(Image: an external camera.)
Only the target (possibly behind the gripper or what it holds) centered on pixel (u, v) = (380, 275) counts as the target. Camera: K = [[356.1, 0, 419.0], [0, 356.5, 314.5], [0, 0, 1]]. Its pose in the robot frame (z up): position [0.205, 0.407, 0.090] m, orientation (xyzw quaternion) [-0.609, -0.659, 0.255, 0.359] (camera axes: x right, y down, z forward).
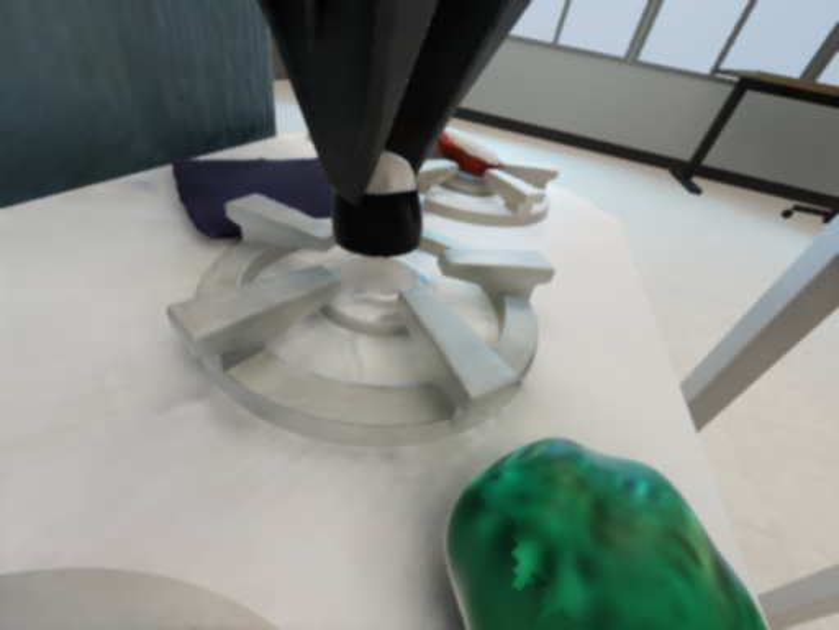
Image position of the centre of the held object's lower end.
(375, 241)
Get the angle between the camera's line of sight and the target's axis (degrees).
57
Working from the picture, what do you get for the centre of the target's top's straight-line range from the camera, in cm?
14.2 cm
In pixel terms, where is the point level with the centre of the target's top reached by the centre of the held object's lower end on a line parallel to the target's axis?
(371, 281)
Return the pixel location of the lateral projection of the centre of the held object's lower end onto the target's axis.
(385, 236)
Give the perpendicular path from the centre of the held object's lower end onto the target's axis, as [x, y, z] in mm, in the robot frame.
[-4.9, 3.1, 0.0]
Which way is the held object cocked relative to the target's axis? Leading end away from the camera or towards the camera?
towards
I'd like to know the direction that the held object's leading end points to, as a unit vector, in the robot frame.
[0.14, 0.11, -0.98]
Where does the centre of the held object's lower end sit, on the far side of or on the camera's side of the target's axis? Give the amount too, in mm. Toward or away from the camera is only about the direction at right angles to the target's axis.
4.8 mm to the camera's side
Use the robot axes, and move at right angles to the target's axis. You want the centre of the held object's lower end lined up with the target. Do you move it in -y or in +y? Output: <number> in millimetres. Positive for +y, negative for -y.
3.1
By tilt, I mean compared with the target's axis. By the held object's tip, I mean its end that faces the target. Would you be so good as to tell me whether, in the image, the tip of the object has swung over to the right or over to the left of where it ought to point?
It has swung 6° over to the right.
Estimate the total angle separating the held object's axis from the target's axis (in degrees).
10
